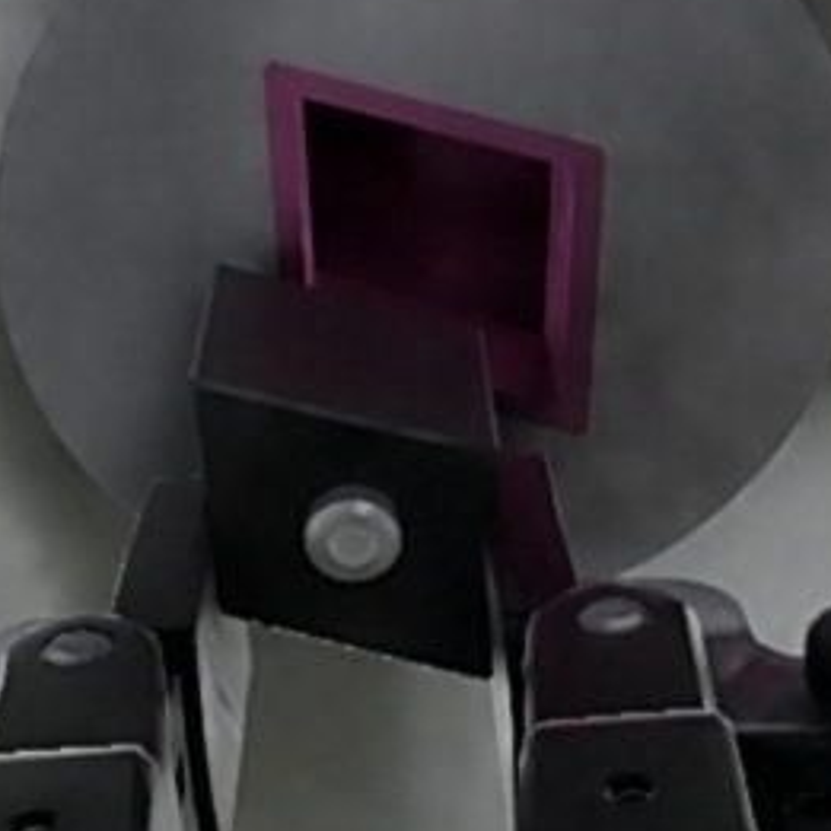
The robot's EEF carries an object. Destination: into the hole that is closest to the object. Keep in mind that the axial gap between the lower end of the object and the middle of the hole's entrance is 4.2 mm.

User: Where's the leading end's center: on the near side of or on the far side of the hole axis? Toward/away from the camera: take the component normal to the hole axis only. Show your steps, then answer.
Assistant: Leading end at [348, 407], hole at [433, 259]
Gap along the axis ≈ 4.2 mm
Pushed straight in, it lands at [348, 387]
Its miss has a component of 123.6 px to the far side
Scale that way ≈ 9.09 px/mm
Offset = 123.6 / 9.09 = 13.6 mm
Answer: far side

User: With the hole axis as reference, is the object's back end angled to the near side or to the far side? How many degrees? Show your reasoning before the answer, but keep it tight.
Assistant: If it were straight, the object would be seen about 28° from end-on
It's seen about 28° from end-on
Its back end leans 28 - 28 = 0°
Answer: 0°

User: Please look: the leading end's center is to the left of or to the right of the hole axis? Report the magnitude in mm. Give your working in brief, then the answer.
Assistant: Leading end at [348, 407], hole at [433, 259]
Gap along the axis ≈ 4.2 mm
Pushed straight in, it lands at [348, 387]
Its miss has a component of 90.9 px left
Scale that way ≈ 10.08 px/mm
Offset = 90.9 / 10.08 = 9.0 mm
Answer: left, 9.0 mm

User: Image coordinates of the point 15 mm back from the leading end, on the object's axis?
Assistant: [347, 484]

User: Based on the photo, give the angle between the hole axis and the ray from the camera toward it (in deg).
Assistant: 23°

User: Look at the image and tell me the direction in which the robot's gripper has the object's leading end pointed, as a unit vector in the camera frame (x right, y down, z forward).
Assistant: [-0.09, -0.32, 0.94]

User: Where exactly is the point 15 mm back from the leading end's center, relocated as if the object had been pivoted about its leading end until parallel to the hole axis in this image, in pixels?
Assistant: [349, 485]
